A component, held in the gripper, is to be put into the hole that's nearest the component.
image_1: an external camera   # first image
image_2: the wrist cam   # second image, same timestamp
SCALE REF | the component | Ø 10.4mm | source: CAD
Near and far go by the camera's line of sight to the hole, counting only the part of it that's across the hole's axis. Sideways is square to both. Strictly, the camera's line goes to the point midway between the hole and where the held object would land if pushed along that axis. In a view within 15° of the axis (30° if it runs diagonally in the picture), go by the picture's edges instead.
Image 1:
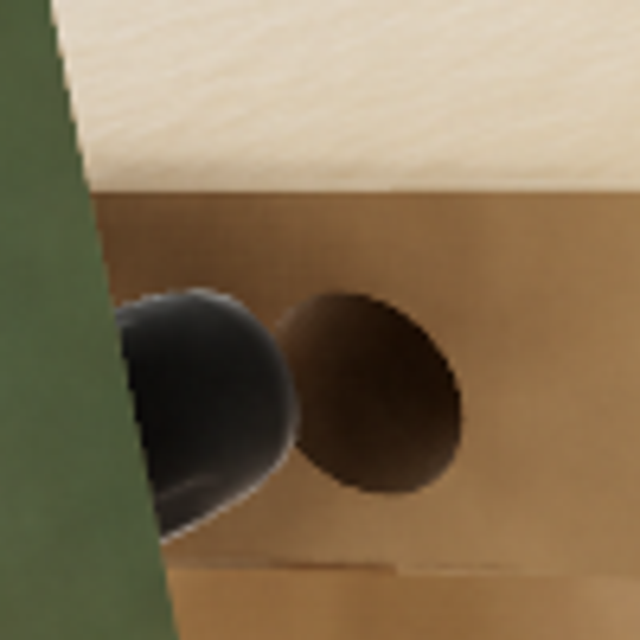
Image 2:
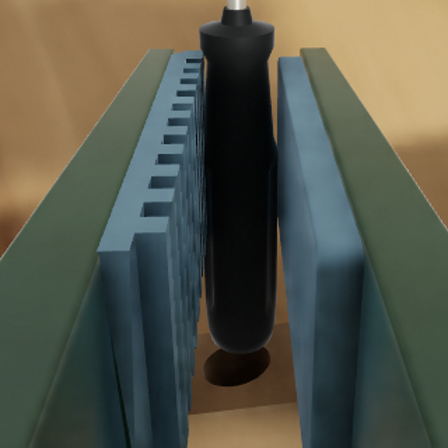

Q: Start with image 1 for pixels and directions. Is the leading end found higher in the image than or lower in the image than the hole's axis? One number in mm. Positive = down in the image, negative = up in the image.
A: -5
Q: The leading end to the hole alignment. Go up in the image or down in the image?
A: down
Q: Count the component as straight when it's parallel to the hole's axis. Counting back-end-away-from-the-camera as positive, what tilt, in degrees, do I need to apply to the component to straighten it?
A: -3 degrees
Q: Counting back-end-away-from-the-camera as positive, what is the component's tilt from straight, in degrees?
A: 3 degrees
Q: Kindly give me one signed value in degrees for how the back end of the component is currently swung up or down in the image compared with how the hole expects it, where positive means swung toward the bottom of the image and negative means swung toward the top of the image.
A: -13°
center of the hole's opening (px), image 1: x=363, y=396
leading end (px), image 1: x=234, y=381
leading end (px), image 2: x=241, y=336
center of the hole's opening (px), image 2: x=236, y=363
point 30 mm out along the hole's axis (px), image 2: x=200, y=188
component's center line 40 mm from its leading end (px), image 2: x=237, y=86
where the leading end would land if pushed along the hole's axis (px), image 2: x=250, y=378
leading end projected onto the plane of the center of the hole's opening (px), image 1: x=302, y=317
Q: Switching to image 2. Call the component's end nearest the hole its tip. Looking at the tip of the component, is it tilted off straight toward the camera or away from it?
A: Away
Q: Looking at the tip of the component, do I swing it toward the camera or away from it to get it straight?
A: Toward
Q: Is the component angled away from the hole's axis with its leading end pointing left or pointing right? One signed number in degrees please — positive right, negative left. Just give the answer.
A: -8
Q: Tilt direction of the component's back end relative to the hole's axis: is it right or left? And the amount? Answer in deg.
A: right, 8°
